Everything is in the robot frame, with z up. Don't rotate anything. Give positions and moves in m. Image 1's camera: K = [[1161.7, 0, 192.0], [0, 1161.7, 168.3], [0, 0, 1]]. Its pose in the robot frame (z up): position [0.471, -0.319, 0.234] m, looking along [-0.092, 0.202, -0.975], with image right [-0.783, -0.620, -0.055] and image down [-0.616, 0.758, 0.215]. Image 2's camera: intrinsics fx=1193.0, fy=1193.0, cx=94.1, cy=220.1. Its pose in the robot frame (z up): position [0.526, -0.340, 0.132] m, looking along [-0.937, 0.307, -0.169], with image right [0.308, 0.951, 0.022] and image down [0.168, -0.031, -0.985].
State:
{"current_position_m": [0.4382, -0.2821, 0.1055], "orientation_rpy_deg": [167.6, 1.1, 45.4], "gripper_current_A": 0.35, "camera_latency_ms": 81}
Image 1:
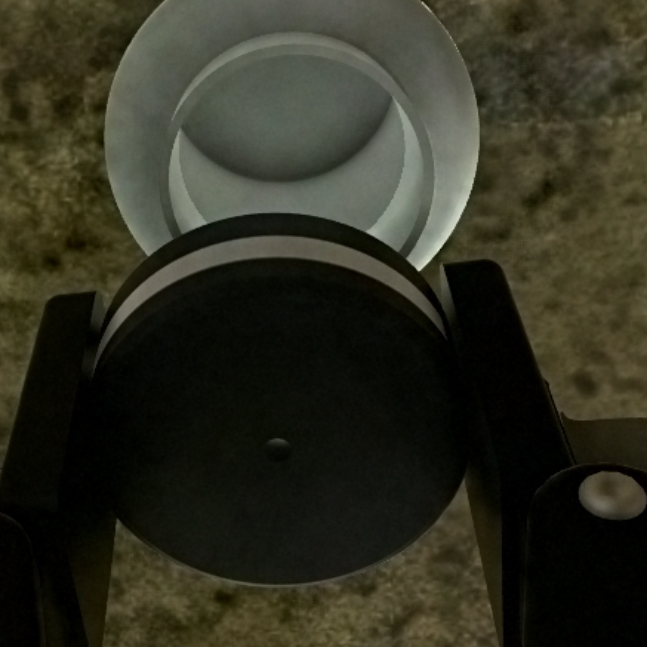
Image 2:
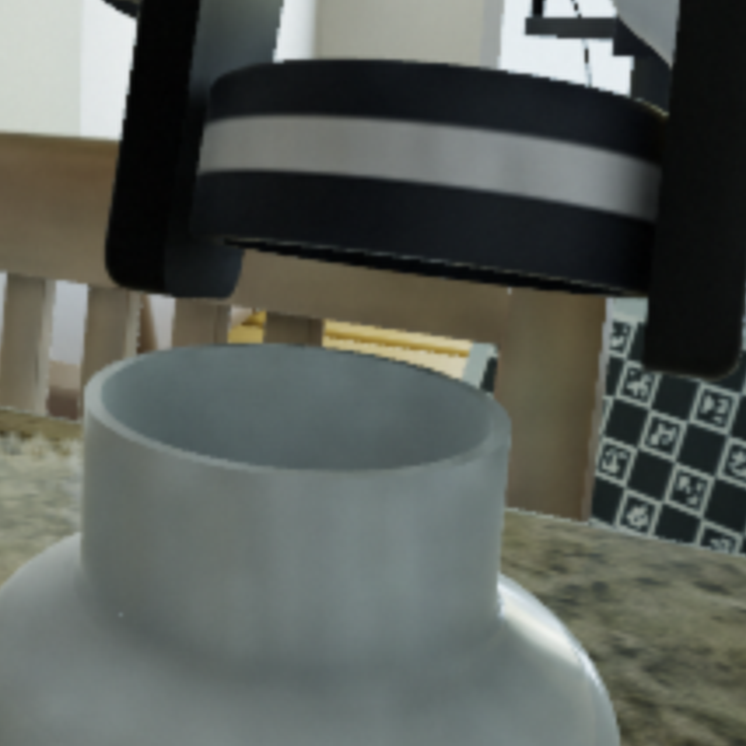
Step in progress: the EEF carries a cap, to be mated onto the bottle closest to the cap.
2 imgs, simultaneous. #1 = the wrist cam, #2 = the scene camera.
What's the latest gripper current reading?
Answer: 0.35 A

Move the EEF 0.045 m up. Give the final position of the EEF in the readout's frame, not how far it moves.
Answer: [0.4382, -0.2821, 0.1505]
